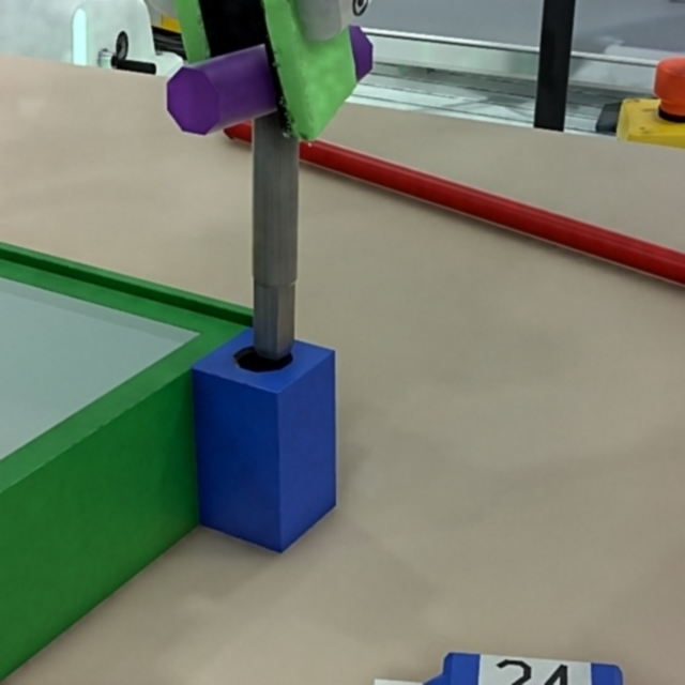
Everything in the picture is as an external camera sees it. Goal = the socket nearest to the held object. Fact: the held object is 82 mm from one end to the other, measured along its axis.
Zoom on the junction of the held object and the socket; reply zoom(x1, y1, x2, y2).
zoom(170, 220, 330, 380)
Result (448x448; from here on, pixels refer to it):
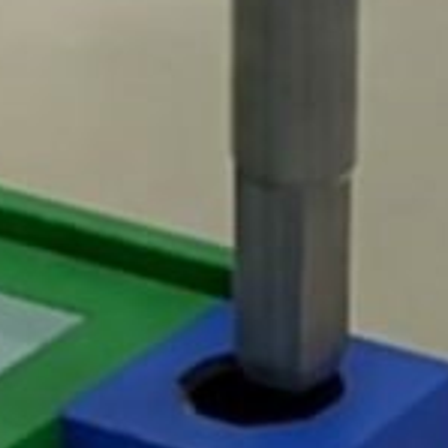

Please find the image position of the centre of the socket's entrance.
(260, 386)

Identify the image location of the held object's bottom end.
(290, 378)

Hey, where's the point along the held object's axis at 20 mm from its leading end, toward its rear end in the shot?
(292, 177)

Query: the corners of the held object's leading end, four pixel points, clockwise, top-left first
(238, 381), (280, 358), (342, 374), (301, 398)

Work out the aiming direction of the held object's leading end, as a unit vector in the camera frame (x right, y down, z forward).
[-0.03, 0.92, 0.38]

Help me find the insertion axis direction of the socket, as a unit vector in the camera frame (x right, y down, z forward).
[0.00, 0.90, 0.44]

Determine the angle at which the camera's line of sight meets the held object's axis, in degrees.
67.1

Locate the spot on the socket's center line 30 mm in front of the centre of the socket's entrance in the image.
(251, 92)

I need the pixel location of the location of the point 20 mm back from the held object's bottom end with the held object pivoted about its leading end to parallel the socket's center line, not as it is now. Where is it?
(285, 182)

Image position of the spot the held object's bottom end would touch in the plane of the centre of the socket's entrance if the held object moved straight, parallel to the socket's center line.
(291, 392)

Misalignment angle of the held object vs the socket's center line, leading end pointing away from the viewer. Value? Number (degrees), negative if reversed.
-3.9

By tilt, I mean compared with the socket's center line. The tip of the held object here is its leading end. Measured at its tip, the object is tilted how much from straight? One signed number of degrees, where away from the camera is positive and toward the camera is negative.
-3.9°

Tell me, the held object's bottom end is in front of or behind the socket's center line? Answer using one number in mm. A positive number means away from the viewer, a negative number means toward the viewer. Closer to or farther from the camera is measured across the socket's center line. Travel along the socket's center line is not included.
-1.4
